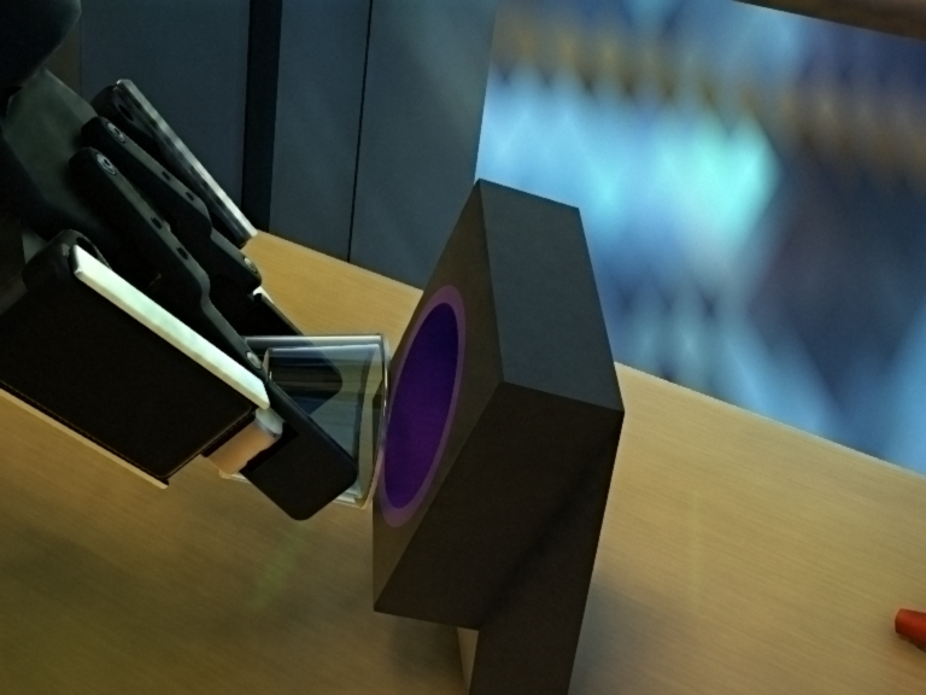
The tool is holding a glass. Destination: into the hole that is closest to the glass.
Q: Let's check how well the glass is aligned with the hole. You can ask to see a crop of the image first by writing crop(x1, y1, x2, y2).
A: crop(190, 160, 570, 540)
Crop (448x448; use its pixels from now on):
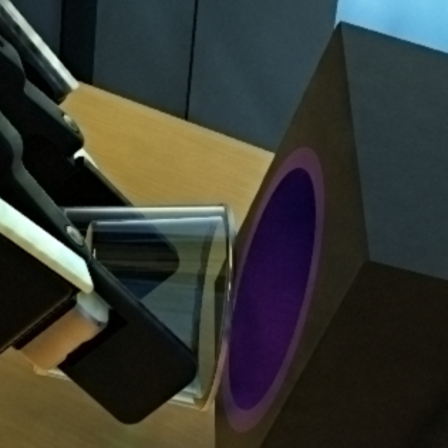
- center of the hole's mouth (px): [269, 287]
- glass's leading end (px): [215, 306]
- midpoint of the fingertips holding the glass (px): [164, 341]
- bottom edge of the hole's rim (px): [240, 409]
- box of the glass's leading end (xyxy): [197, 203, 236, 411]
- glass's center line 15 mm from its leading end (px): [152, 300]
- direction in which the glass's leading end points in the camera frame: [0.97, 0.11, 0.23]
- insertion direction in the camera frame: [0.93, 0.24, 0.29]
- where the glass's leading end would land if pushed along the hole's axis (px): [235, 311]
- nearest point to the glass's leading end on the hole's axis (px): [248, 282]
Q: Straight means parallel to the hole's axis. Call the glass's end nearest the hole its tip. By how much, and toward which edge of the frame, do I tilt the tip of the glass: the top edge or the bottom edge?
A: 7° toward the bottom edge
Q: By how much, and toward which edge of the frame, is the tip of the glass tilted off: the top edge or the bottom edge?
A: 7° toward the top edge
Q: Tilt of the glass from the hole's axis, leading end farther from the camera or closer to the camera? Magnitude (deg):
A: closer, 4 deg
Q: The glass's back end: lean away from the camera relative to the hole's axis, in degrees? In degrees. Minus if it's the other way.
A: 4
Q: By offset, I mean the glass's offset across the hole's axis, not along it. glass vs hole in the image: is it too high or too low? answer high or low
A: low
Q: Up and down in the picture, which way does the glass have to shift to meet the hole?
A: Up
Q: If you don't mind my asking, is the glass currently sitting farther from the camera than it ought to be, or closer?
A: farther
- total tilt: 8 deg
